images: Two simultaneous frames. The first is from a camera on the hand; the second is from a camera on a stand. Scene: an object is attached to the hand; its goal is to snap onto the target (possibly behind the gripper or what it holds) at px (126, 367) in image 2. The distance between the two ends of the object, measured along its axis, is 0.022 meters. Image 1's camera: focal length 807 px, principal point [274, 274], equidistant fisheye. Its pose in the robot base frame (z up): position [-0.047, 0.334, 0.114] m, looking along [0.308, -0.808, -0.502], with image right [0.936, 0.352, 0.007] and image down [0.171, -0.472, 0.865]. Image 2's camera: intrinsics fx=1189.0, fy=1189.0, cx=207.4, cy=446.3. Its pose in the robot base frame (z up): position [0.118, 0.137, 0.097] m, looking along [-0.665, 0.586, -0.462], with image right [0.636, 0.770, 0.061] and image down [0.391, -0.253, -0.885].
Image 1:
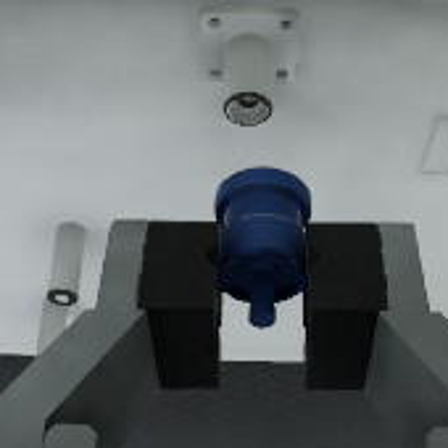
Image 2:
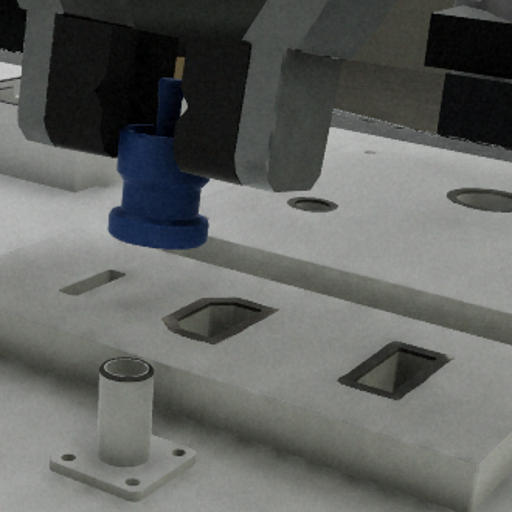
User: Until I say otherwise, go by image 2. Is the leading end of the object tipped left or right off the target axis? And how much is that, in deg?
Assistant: Left, 3°

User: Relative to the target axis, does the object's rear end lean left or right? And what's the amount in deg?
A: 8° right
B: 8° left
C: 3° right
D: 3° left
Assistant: C

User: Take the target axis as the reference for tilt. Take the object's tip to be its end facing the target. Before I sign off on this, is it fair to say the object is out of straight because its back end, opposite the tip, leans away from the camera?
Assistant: Yes

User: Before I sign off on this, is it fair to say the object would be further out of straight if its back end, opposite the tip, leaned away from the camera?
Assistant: Yes
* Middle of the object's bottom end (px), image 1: [263, 198]
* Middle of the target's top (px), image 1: [247, 111]
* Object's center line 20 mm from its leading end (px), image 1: [262, 308]
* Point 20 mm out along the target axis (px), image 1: [246, 208]
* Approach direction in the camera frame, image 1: [-0.01, -0.86, 0.50]
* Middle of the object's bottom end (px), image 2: [157, 237]
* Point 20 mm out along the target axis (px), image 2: [130, 240]
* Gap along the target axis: 20.2 mm
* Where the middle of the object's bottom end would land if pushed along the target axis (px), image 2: [151, 365]
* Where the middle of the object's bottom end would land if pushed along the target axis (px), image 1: [263, 99]

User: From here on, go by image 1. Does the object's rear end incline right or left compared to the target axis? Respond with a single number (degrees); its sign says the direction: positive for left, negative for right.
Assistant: 0

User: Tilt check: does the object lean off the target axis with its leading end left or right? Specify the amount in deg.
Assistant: 0°
